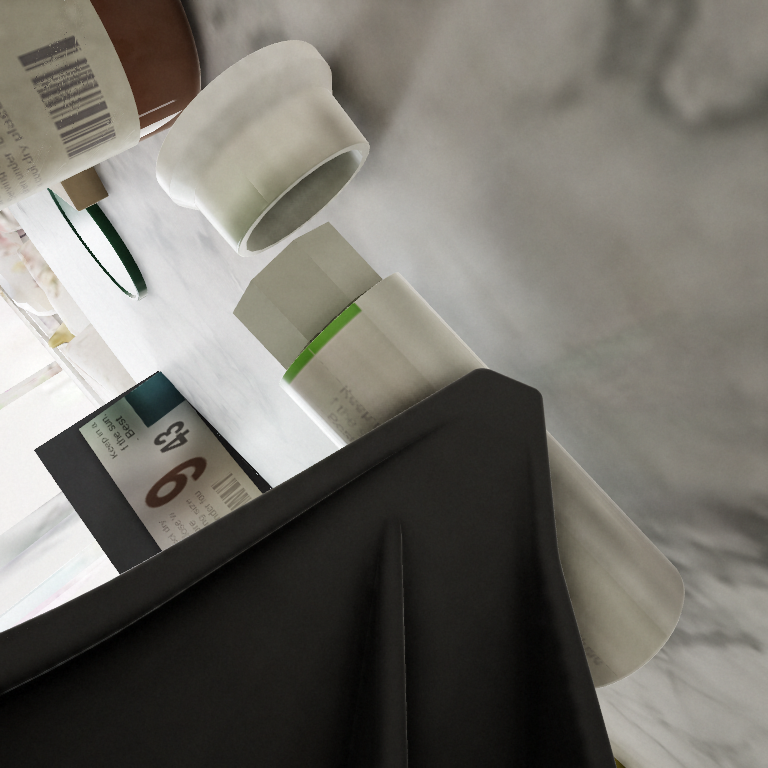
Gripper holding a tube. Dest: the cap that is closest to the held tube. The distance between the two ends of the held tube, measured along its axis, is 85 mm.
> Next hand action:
Tilt the tube's tail end 4° left and 5° away from the camera, pivoting on its leading end. Shift the tube 10.2 mm right and 2.1 mm towards the camera. Then push it straight in.

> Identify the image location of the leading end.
(285, 271)

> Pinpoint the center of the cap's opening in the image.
(305, 202)

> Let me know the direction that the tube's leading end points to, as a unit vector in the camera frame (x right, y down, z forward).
[-0.68, -0.73, -0.01]

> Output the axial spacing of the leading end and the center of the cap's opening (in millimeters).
6.4

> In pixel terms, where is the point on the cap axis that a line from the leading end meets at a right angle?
(329, 232)

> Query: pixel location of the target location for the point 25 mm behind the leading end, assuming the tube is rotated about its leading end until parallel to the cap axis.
(375, 381)

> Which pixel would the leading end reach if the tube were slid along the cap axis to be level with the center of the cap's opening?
(261, 242)

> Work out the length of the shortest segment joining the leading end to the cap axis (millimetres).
10.4
